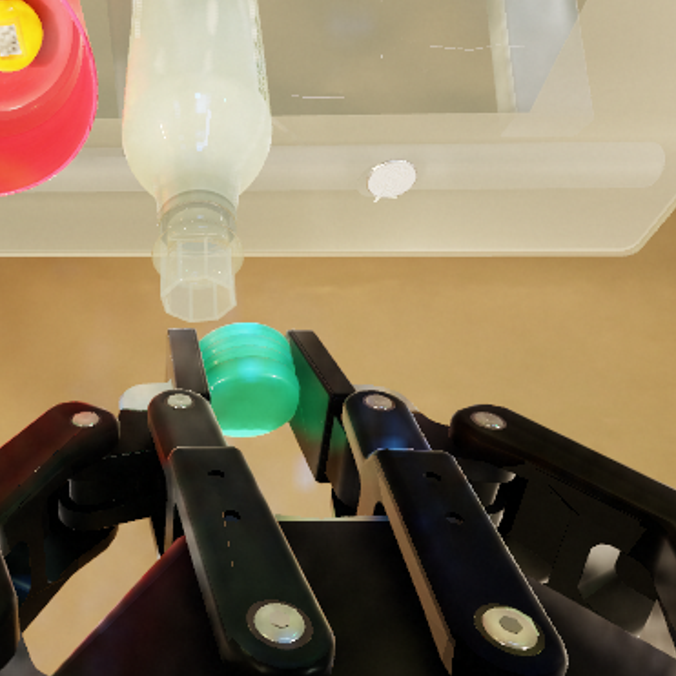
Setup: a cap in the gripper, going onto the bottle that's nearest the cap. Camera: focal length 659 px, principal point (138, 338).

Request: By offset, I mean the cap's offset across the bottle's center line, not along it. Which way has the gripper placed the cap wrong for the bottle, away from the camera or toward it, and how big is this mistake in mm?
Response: Away from the camera, 4.8 mm.

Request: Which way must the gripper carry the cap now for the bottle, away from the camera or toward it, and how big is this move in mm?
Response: Toward the camera, 4.8 mm.

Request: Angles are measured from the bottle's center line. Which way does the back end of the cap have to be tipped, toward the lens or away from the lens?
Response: Away from the lens

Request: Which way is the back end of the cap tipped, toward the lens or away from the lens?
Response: Toward the lens

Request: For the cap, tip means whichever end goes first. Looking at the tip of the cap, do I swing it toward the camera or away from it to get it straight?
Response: Toward

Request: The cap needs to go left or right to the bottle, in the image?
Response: Left

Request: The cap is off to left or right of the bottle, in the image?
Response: Right

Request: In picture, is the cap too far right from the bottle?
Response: Yes

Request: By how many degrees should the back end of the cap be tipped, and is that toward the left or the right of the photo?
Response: 5°, toward the left.
